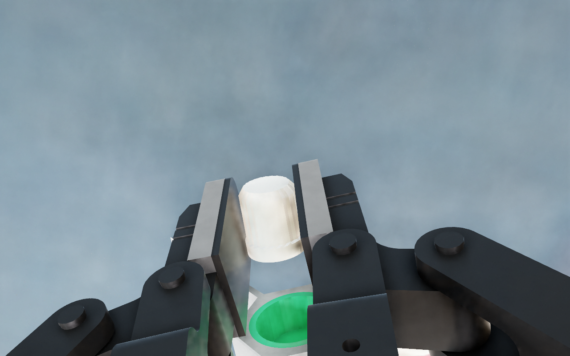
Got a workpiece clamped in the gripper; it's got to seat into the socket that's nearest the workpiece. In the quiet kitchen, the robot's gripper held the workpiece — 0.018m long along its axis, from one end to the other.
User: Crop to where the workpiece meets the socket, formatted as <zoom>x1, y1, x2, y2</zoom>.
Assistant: <zoom>180, 136, 400, 356</zoom>
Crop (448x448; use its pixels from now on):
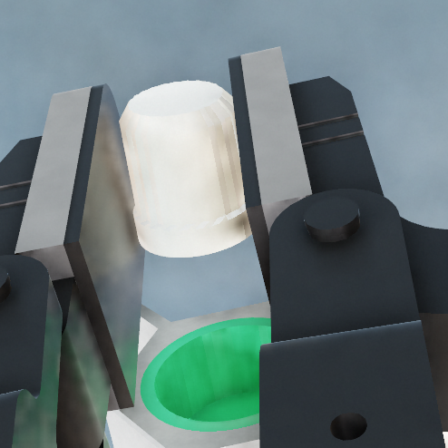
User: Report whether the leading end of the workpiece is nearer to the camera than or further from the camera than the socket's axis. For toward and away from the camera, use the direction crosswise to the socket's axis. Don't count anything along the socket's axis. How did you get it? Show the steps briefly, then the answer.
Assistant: Leading end at (200, 226), socket at (232, 370)
Gap along the axis ≈ 17.0 mm
Pushed straight in, it lands at (224, 339)
Its miss has a component of 32.5 px further from the camera
Scale that way ≈ 4.41 px/mm
Offset = 32.5 / 4.41 = 7.4 mm
Final answer: Further
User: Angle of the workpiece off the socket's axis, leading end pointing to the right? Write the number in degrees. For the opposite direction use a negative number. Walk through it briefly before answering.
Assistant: Leading end at (200, 226)
10 mm back along its center line: (187, 154)
If it were straight, that would be at (186, 155)
The difference has a component of 1.2 px to the right
At about 8.08 px/mm, that's 1.2 / 8.08 = 0.1 mm
Its back end leans asin(0.1 / 10) = 1° that way, so its leading end points to the left
Final answer: -1
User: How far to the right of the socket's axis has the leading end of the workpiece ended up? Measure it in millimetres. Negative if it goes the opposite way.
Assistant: -0.3
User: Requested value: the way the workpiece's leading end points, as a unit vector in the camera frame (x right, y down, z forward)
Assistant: [0.17, 0.93, 0.34]
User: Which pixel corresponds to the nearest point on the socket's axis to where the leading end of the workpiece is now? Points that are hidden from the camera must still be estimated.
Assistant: (208, 253)
